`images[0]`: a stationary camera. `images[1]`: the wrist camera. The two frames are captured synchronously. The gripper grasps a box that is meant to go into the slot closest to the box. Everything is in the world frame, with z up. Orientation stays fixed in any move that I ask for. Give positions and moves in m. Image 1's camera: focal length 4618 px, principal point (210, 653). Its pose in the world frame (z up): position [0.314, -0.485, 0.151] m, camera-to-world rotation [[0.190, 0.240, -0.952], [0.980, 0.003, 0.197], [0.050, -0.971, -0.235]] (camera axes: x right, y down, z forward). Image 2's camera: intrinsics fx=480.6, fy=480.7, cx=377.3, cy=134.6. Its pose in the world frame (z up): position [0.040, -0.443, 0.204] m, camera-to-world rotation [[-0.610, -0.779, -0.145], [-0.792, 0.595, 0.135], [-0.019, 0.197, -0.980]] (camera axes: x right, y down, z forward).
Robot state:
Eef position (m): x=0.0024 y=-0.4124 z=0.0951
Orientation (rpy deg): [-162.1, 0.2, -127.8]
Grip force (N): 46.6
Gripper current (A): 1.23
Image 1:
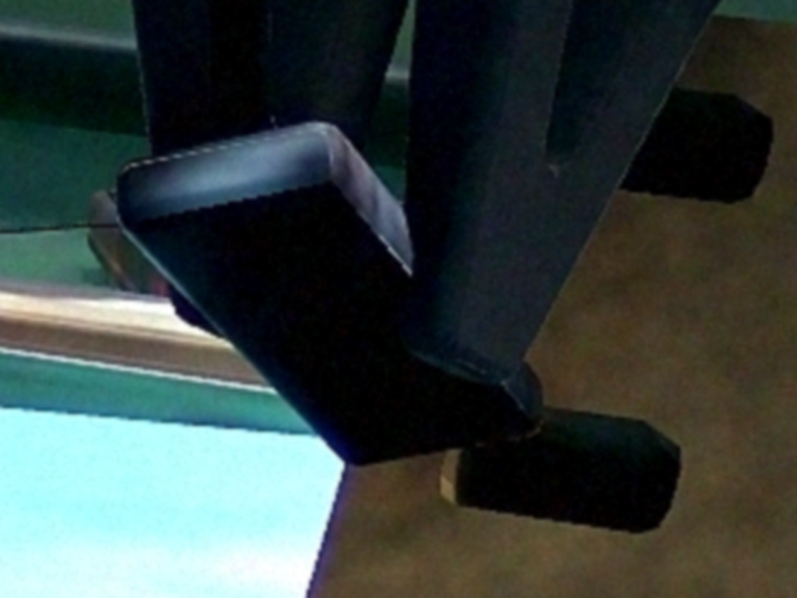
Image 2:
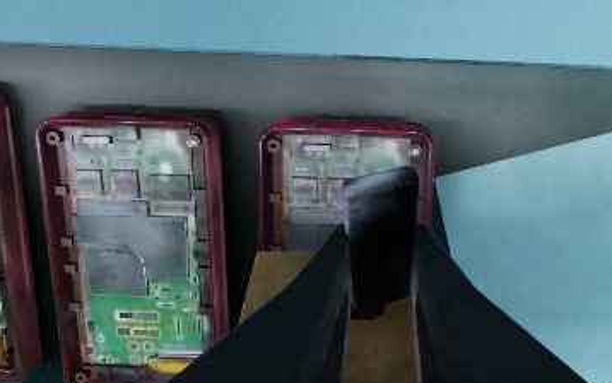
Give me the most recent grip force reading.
46.6 N
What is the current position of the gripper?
x=0.0024 y=-0.4124 z=0.0951
